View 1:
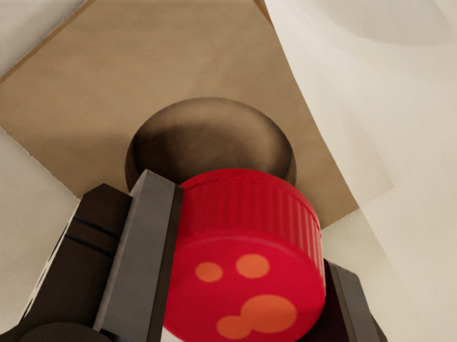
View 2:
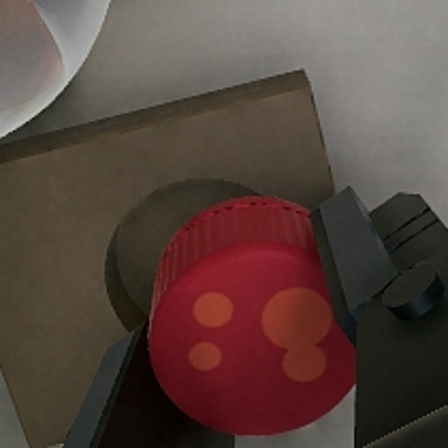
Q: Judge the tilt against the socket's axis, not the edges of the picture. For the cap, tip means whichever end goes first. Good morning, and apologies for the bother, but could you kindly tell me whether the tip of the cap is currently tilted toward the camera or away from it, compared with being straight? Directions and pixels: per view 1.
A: Toward
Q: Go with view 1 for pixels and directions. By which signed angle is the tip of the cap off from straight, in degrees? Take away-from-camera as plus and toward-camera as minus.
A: -4.1°
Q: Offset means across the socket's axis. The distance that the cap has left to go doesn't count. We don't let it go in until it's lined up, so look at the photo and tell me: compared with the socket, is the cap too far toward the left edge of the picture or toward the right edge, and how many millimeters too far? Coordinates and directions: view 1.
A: Toward the right edge, 5.3 mm
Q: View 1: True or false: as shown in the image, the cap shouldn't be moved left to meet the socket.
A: False
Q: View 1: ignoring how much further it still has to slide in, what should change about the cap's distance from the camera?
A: make it closer
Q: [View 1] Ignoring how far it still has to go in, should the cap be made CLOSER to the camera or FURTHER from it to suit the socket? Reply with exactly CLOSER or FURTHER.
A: CLOSER
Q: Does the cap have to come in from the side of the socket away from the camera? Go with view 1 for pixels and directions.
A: Yes
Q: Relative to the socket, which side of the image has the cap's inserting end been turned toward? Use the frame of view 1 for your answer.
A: Right
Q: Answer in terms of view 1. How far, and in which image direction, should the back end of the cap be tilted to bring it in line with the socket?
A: 3.1° to the right
